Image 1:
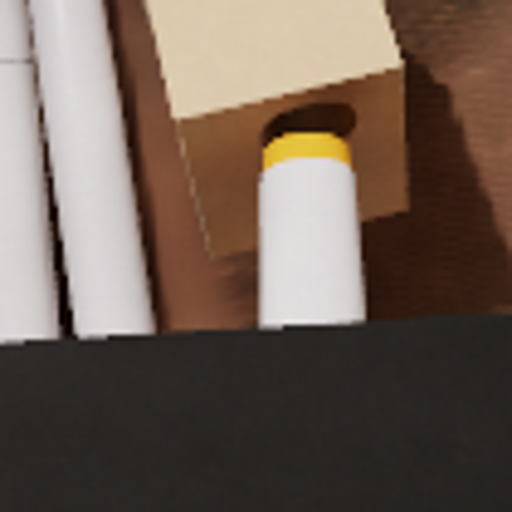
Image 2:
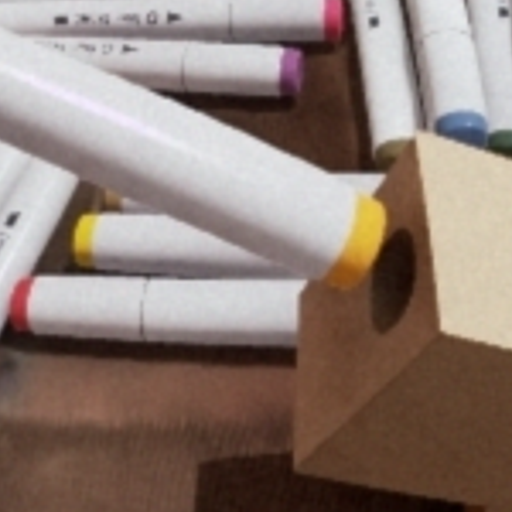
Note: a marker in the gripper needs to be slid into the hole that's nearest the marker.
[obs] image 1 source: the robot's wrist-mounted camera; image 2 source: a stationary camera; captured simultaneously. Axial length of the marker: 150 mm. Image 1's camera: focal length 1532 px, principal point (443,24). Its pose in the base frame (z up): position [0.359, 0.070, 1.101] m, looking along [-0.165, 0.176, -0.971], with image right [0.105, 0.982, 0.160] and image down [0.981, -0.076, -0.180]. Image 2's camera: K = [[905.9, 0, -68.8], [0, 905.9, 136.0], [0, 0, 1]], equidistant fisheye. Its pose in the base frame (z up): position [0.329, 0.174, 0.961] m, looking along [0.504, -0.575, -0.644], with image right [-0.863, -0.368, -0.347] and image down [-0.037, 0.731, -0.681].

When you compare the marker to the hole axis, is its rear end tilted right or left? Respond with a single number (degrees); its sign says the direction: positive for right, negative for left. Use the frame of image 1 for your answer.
-11
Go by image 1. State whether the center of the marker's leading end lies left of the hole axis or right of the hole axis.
Left
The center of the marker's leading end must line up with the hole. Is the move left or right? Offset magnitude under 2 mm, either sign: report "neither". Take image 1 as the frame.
neither
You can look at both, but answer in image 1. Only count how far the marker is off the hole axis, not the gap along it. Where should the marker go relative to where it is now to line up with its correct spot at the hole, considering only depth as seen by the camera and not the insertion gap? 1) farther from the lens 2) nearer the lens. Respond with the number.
1
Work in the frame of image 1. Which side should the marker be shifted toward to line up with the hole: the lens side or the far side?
the far side
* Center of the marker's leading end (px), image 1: (306,151)
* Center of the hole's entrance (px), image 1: (309,129)
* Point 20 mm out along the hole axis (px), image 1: (337,229)
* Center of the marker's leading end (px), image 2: (366,247)
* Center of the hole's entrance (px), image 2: (392,280)
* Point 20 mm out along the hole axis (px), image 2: (277,250)
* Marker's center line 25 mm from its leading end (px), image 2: (221,181)
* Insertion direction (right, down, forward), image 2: [0.96, 0.26, -0.09]
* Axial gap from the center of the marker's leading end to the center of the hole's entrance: 7 mm
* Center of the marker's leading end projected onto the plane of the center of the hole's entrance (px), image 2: (403,257)
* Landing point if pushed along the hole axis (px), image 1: (297,119)
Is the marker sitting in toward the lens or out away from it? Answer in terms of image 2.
in
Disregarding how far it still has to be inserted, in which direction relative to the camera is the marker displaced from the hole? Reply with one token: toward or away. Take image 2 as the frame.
toward
